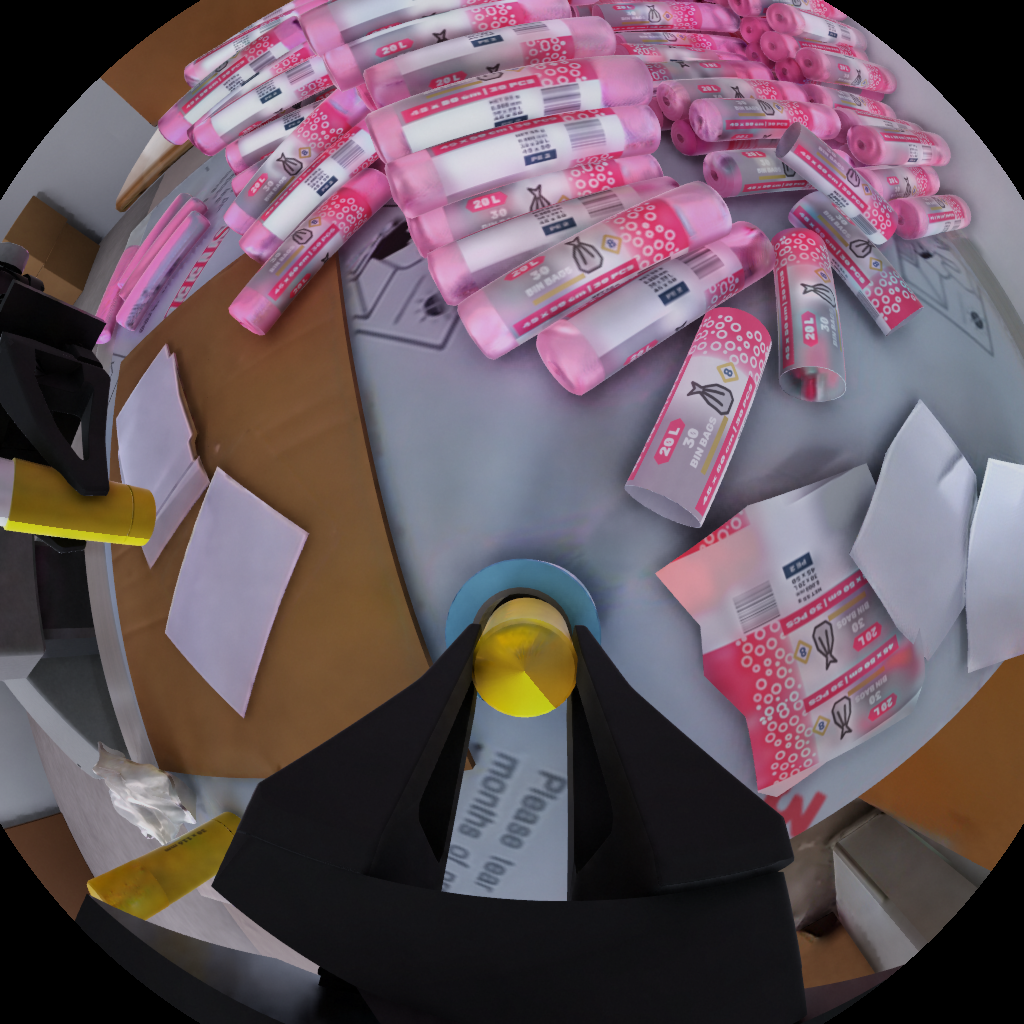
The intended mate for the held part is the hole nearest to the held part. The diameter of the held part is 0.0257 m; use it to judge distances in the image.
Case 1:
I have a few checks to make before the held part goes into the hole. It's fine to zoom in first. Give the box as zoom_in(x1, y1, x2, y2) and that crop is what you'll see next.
zoom_in(420, 530, 630, 740)
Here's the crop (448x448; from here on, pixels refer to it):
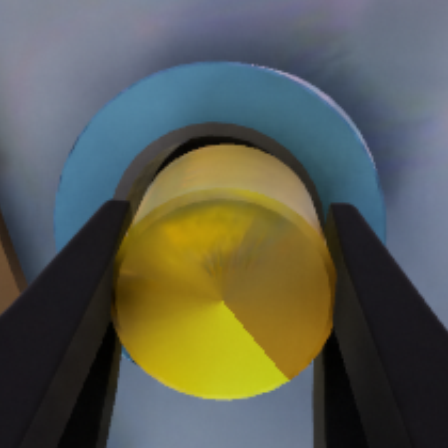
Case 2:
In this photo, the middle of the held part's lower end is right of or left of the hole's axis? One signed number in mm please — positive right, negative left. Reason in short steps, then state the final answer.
Leading end at (227, 232), hole at (215, 230)
Gap along the axis ≈ 2.2 mm
Pushed straight in, it lands at (229, 229)
Its miss has a component of 13.9 px right
Scale that way ≈ 6.85 px/mm
Offset = 13.9 / 6.85 = 2.0 mm
Answer: 2.0
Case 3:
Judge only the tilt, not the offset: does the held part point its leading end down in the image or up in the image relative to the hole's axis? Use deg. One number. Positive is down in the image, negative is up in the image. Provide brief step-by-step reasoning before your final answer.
Leading end at (227, 232)
20 mm back along its center line: (224, 276)
If it were straight, that would be at (204, 259)
The difference has a component of 16.5 px down in the image
At about 7.99 px/mm, that's 16.5 / 7.99 = 2.1 mm
Its back end leans asin(2.1 / 20) = 6° that way, so its leading end points up in the image
Answer: -6
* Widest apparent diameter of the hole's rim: 191 px
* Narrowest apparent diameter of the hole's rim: 184 px
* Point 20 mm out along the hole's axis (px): (191, 256)
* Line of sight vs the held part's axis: 16°
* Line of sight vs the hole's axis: 13°
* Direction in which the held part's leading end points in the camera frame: [0.05, 0.04, 1.00]
